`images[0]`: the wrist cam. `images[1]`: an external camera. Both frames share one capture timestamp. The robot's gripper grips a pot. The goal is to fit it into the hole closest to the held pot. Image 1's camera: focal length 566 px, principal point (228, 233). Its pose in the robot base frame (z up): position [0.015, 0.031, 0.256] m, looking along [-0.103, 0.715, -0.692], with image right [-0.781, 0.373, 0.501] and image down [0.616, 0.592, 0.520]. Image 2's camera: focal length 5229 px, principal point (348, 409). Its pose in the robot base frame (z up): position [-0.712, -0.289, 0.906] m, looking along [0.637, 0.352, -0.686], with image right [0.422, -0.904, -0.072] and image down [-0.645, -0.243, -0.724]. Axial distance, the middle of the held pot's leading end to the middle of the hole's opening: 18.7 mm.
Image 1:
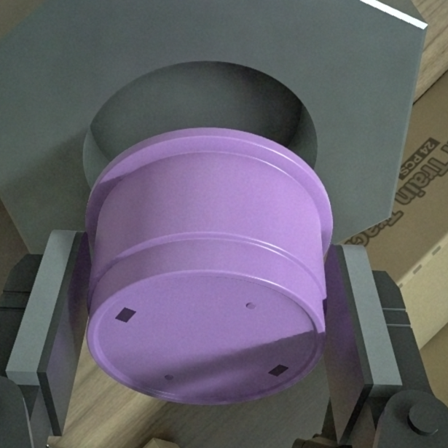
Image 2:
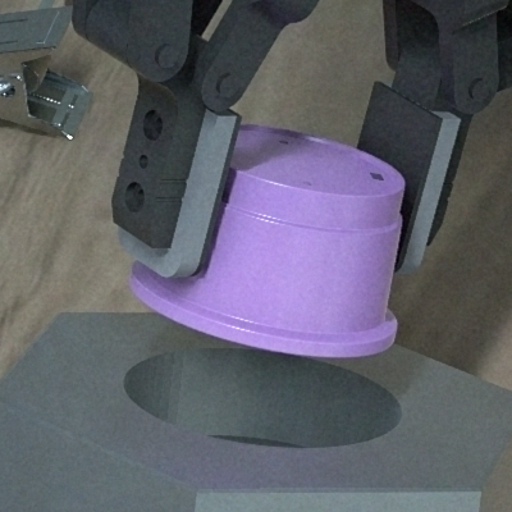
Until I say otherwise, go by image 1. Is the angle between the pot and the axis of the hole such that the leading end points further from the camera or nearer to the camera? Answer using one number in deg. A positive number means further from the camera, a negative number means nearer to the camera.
3

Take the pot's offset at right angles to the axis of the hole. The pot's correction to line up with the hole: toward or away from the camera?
Toward

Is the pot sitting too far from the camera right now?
Yes
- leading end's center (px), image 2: (261, 309)
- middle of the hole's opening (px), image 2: (262, 396)
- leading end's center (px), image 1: (209, 226)
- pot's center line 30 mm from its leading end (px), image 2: (292, 176)
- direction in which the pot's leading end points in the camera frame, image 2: [-0.22, 0.93, 0.29]
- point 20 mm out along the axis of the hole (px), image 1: (209, 221)
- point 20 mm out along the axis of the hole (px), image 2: (273, 308)
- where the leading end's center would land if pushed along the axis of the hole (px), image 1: (203, 175)
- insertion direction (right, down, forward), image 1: [-0.11, -0.74, 0.67]
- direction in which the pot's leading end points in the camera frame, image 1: [0.00, -0.72, 0.70]
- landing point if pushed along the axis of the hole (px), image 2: (251, 391)
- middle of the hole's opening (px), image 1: (202, 165)

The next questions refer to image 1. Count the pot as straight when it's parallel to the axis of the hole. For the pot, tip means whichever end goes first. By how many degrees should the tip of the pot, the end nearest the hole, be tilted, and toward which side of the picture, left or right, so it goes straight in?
6° to the left

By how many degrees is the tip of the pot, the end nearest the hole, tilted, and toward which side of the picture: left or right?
6° to the right

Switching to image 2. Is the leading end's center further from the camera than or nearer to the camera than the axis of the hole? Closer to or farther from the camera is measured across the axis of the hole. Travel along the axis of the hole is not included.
further

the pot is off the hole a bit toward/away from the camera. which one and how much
away, 2 mm
